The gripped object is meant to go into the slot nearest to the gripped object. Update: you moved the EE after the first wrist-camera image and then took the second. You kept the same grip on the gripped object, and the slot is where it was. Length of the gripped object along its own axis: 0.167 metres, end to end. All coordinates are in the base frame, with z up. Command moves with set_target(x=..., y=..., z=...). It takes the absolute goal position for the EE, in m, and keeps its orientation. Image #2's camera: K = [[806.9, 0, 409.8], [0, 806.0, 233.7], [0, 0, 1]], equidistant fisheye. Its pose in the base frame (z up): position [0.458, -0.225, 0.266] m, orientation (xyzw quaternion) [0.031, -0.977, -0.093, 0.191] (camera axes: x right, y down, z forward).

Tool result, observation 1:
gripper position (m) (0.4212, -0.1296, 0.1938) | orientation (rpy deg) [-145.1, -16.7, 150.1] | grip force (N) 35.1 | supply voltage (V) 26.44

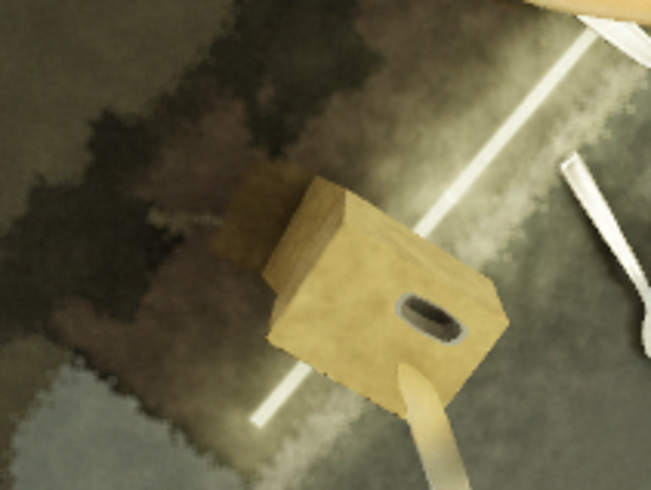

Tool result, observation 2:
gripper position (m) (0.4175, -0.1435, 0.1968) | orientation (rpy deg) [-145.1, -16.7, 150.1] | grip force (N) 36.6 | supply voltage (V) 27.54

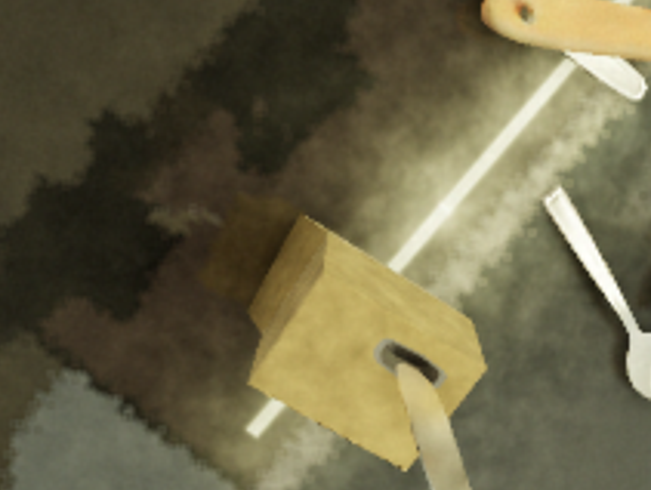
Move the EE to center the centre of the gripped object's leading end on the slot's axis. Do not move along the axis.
set_target(x=0.4180, y=-0.1435, z=0.1966)
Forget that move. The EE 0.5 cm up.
set_target(x=0.4175, y=-0.1435, z=0.2018)
